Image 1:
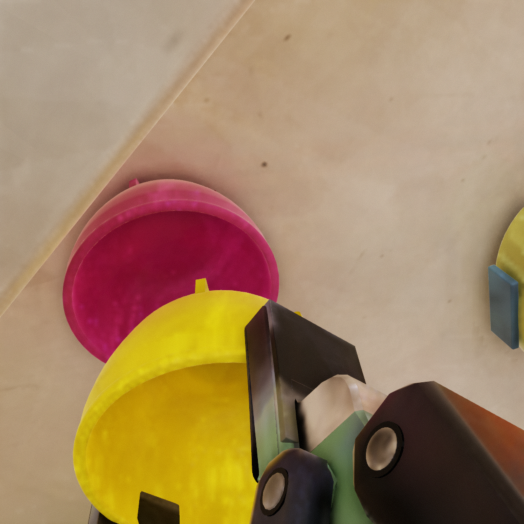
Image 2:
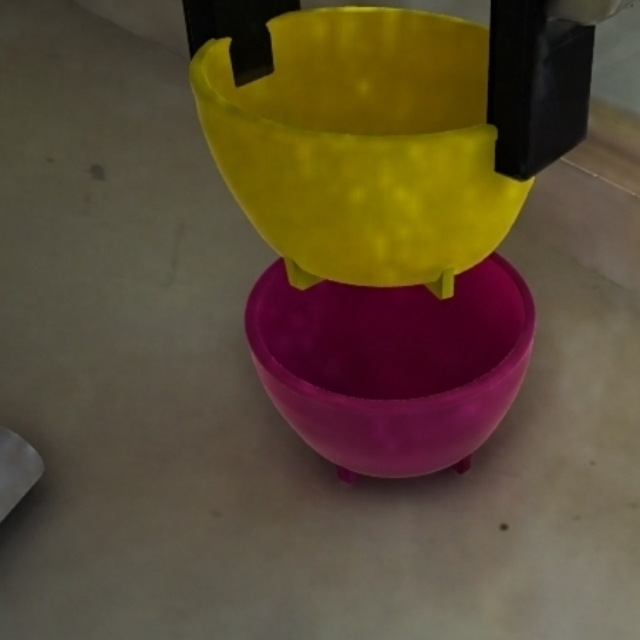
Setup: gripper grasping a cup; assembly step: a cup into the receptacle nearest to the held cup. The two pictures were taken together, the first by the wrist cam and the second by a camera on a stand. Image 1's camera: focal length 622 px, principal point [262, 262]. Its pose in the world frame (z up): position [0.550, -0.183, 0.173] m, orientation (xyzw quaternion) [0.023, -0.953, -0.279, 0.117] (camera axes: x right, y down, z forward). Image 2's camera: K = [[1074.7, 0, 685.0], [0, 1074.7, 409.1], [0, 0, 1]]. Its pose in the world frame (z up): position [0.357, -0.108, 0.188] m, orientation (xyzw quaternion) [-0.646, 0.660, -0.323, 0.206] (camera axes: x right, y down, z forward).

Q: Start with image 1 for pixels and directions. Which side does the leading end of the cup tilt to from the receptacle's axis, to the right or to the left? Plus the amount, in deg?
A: 7.4° right

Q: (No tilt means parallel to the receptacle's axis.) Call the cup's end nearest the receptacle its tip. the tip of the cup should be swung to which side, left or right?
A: left

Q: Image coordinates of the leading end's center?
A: [219, 349]

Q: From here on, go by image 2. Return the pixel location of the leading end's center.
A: [388, 243]

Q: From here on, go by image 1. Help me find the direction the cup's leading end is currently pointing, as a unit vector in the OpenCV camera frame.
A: [-0.08, -0.55, 0.83]

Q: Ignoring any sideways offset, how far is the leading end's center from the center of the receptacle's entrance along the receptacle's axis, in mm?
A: 23.2 mm

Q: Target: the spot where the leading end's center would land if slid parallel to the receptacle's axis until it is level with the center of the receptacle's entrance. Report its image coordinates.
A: [206, 295]

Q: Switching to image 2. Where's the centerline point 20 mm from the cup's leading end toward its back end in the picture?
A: [382, 144]

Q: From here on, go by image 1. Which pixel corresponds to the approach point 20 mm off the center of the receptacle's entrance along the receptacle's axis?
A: [183, 346]

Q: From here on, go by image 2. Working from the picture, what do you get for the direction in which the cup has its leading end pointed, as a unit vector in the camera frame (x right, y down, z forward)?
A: [-0.12, 0.78, 0.61]

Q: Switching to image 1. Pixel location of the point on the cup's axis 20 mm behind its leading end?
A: [222, 410]

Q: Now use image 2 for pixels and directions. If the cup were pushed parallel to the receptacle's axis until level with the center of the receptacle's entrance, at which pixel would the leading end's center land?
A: [394, 334]

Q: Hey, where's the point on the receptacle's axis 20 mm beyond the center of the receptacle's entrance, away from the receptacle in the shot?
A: [389, 229]

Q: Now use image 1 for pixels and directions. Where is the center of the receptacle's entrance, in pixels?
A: [175, 298]

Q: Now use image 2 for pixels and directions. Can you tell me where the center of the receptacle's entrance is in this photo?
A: [394, 307]

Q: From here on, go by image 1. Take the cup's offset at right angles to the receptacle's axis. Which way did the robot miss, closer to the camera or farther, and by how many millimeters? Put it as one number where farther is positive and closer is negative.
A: +0.9 mm

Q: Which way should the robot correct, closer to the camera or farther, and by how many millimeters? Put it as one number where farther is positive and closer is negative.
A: -0.9 mm

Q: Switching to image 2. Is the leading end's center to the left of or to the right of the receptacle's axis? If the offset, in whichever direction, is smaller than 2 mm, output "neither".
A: neither
